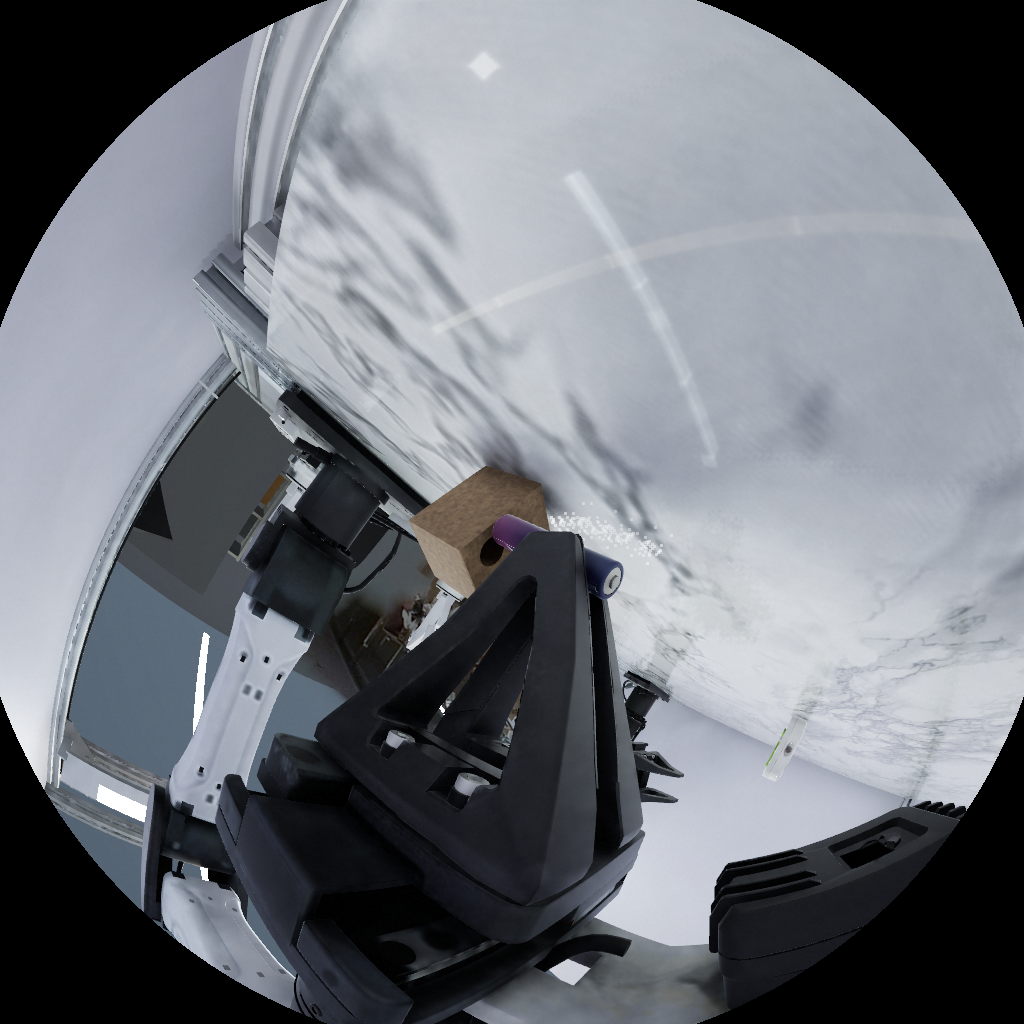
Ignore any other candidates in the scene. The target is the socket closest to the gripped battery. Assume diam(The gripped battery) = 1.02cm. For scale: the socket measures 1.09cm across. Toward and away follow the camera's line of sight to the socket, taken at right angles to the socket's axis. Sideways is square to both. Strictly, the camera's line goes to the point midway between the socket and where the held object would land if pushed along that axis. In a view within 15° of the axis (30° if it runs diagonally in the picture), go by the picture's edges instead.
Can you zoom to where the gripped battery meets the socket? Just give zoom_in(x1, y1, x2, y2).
zoom_in(420, 460, 560, 600)
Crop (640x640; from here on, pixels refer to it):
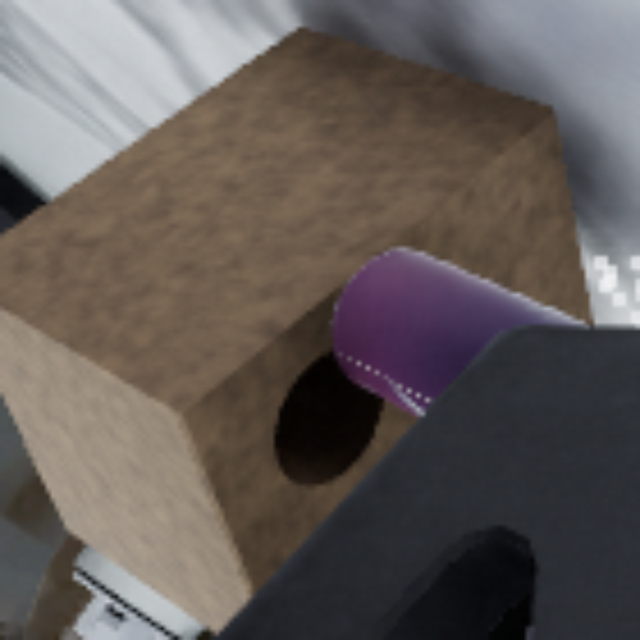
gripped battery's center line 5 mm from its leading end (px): (429, 337)
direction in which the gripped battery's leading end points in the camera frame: [-0.63, -0.27, 0.73]
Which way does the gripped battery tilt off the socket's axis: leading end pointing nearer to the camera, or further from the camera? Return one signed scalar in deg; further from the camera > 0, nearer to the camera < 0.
7
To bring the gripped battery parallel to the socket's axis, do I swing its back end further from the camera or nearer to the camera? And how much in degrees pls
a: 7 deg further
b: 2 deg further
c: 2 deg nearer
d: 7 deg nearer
a
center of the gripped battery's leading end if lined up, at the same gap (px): (356, 431)
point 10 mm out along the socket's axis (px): (429, 469)
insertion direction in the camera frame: [-0.71, -0.29, 0.63]
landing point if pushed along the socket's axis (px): (357, 303)
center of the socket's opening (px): (330, 417)
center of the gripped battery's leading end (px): (383, 315)
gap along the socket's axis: 2.7 mm
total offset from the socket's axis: 8.8 mm
